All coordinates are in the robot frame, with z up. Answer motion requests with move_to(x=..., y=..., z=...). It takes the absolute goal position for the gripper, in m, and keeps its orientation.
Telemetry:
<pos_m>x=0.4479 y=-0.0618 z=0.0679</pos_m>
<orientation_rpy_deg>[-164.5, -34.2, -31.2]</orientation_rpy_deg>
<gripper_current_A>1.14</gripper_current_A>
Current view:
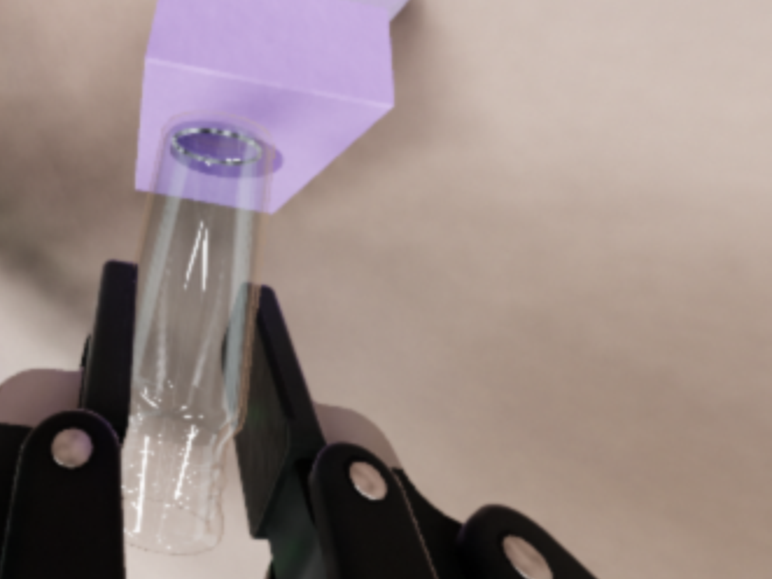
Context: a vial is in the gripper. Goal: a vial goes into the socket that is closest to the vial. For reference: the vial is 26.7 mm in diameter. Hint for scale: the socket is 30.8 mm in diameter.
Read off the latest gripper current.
1.14 A
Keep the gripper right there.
move_to(x=0.4479, y=-0.0618, z=0.0679)
